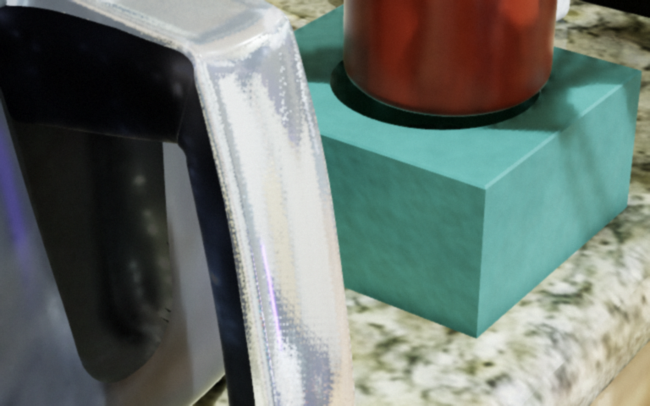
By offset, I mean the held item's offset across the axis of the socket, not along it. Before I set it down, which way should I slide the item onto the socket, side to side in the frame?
Left

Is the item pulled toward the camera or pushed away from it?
pushed

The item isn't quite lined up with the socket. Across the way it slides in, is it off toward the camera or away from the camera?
away

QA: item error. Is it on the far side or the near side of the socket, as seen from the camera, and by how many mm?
Far side, 4.8 mm

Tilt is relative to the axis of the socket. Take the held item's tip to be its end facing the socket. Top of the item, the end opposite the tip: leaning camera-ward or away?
Camera-ward

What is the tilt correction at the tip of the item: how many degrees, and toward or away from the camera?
2° toward the camera
